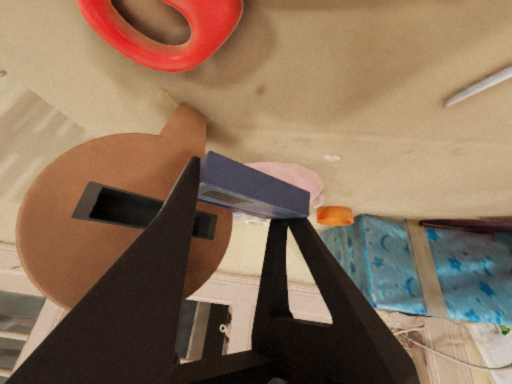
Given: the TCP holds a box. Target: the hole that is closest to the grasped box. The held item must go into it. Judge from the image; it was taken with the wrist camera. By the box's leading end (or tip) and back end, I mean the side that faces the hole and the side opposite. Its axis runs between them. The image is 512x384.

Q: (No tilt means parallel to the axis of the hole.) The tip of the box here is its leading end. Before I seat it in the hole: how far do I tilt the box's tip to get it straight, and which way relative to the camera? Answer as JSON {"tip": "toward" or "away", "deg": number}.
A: {"tip": "toward", "deg": 12}
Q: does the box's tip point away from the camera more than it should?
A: yes
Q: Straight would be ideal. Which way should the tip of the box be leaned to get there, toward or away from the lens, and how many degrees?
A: Toward the lens, 12°
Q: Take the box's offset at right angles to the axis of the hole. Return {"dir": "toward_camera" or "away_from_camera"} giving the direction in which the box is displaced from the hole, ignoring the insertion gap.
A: {"dir": "away_from_camera"}
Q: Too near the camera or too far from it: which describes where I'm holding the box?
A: Too far from it.
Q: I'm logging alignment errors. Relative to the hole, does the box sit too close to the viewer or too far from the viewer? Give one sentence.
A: It sits too far from the viewer.
